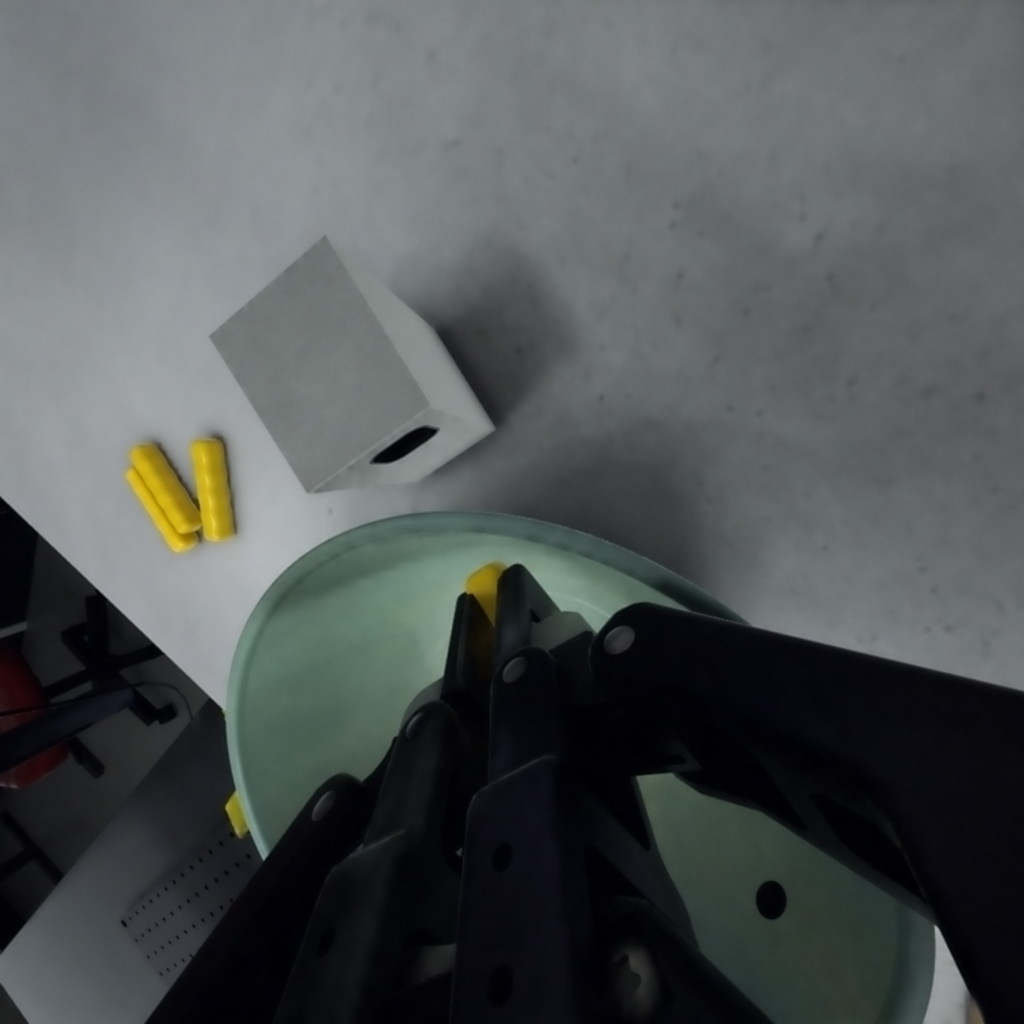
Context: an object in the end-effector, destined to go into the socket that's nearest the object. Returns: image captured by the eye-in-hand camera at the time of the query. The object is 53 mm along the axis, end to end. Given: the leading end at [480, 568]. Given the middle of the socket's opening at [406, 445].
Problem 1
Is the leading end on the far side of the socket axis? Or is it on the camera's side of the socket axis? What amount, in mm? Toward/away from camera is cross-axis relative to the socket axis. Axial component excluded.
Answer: camera's side, 2.3 mm
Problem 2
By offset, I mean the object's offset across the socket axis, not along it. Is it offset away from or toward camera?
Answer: Toward
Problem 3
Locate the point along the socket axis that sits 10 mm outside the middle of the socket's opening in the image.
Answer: [425, 476]
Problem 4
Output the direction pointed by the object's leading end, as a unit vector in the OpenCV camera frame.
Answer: [-0.56, -0.82, 0.11]
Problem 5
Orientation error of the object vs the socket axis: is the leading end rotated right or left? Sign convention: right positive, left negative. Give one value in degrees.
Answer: -1
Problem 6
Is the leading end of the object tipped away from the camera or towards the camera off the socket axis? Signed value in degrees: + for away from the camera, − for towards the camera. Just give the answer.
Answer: +7
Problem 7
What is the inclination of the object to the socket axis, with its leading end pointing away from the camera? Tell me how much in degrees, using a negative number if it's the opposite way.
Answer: +7
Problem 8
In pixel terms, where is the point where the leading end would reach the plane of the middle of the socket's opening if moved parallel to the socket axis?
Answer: [403, 444]
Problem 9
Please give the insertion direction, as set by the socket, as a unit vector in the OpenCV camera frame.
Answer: [-0.53, -0.85, -0.01]
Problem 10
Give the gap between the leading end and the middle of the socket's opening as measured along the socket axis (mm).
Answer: 39.1 mm
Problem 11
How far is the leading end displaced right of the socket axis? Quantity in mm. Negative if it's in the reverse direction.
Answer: -0.5
